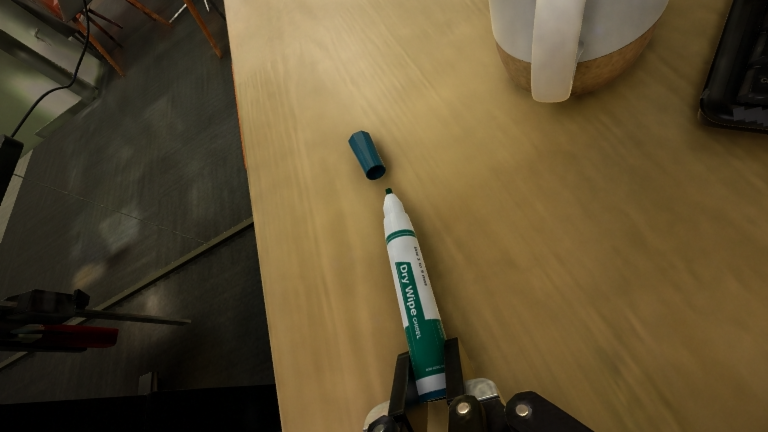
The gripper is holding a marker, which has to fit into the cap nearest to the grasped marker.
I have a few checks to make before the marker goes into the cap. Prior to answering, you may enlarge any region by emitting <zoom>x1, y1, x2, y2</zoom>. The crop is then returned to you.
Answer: <zoom>350, 140, 450, 240</zoom>
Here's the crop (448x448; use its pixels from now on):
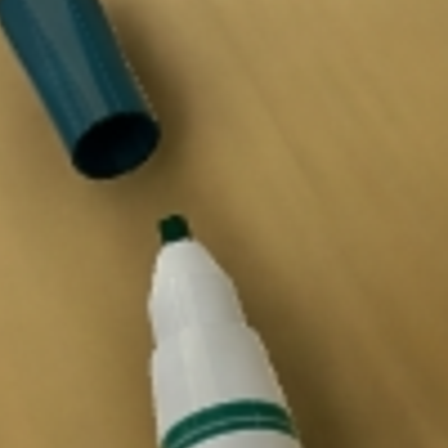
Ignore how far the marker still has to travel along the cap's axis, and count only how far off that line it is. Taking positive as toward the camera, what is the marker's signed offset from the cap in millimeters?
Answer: +2.3 mm
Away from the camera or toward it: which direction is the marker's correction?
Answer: Away from the camera.
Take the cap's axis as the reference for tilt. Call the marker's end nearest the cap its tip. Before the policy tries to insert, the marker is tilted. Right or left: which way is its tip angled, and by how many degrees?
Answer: Right, 10 degrees
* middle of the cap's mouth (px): (116, 145)
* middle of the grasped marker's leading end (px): (172, 216)
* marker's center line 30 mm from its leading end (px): (216, 390)
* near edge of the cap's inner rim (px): (103, 120)
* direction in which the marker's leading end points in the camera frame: [-0.19, -0.81, 0.55]
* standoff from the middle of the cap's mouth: 18.2 mm
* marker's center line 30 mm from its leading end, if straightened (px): (257, 378)
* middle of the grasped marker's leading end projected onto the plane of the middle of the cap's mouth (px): (127, 128)
